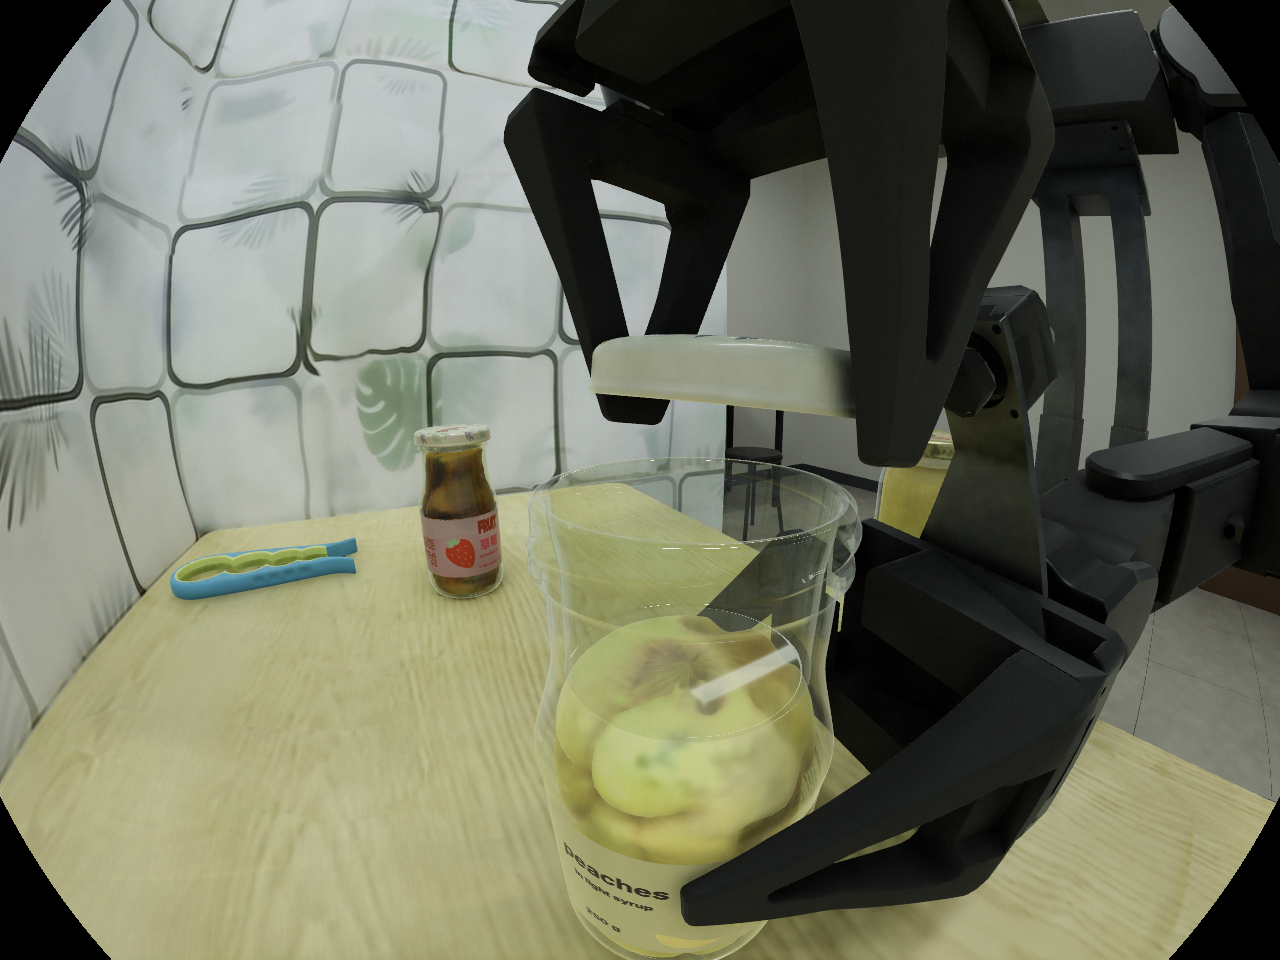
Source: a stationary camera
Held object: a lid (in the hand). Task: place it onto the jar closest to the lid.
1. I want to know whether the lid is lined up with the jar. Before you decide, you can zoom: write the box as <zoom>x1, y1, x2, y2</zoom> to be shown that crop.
<zoom>360, 90, 1000, 730</zoom>
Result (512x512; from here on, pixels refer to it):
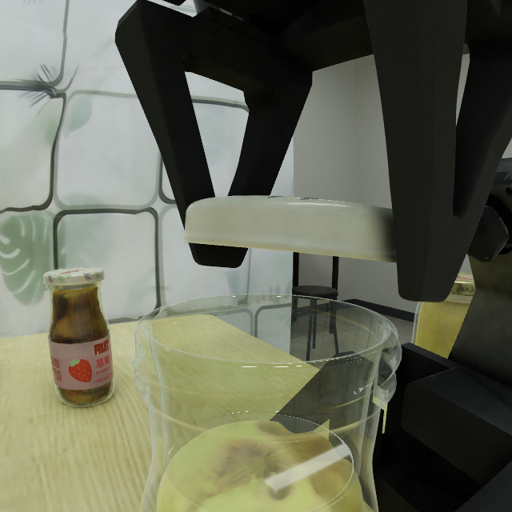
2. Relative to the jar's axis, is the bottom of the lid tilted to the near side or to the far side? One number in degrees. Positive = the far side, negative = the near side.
-3.8
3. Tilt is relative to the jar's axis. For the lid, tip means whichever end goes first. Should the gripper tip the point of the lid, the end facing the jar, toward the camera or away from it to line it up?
Away from it
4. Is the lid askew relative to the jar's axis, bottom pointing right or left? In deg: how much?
left, 3.9°
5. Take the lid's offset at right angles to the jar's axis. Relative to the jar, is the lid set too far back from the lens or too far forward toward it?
Too far back from the lens, 11.7 mm.
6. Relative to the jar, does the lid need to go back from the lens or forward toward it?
Forward toward the lens, 11.7 mm.
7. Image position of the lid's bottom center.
(313, 252)
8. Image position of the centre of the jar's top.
(266, 317)
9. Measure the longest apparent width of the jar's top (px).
261 px
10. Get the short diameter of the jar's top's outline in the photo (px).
71 px
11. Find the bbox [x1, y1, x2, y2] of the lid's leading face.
[182, 241, 445, 268]
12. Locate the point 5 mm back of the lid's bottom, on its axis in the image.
(315, 230)
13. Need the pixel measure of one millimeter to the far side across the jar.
1.2
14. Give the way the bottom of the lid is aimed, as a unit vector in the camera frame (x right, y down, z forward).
[-0.07, 0.98, 0.18]
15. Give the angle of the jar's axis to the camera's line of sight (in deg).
75.8°
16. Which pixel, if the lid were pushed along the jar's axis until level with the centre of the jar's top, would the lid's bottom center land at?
(312, 306)
